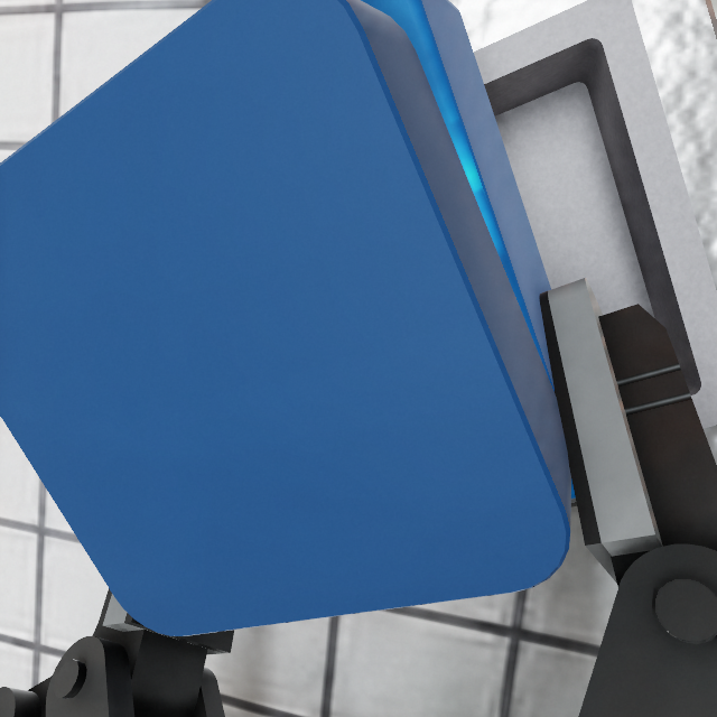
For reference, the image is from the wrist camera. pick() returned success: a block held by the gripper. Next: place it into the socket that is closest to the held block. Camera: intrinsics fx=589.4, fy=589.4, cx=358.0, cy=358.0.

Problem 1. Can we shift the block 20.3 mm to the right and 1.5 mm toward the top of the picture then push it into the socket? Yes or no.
No. Tilt the block's rear end 5° to the right and 16° toward the top of the picture, pivoting on its leading end. Then make that move, and guide it straight in.
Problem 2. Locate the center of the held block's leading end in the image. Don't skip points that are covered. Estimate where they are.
(352, 286)
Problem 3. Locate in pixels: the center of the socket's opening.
(470, 280)
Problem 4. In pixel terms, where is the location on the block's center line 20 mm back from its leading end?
(308, 318)
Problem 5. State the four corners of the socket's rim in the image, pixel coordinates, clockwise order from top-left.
(265, 170), (599, 35), (708, 406), (360, 488)
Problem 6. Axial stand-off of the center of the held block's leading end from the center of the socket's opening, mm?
Can't tell exactly from nearly end-on: probably 8 to 21 mm. A side view would settle it.
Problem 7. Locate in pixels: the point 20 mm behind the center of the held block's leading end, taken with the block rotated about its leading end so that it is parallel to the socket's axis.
(317, 281)
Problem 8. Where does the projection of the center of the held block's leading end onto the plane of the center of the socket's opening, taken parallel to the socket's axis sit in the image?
(371, 289)
